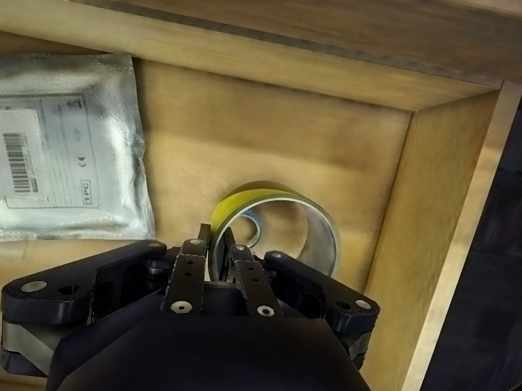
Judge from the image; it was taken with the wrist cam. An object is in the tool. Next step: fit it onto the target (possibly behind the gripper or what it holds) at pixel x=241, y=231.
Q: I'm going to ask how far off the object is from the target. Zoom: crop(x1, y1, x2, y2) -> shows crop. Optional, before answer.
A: crop(160, 140, 330, 310)
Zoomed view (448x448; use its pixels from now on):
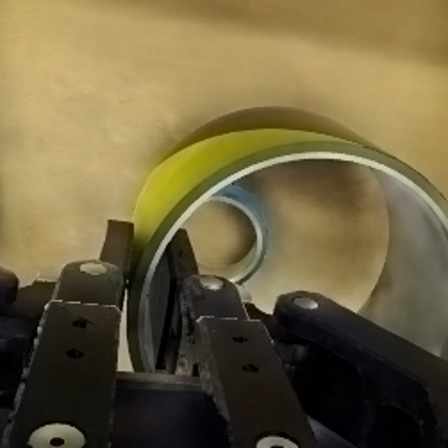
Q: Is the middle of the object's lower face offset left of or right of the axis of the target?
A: Right
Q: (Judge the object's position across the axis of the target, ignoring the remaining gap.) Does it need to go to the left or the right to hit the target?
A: left
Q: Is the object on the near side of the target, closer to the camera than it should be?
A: Yes
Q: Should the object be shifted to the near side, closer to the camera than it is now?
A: No
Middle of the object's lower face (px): (270, 242)
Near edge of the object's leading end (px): (283, 105)
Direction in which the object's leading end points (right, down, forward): [-0.18, -0.20, 0.96]
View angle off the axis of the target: 19.3°
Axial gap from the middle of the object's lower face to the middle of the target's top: 9.6 mm
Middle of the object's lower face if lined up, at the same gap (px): (212, 251)
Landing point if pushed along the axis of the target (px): (269, 232)
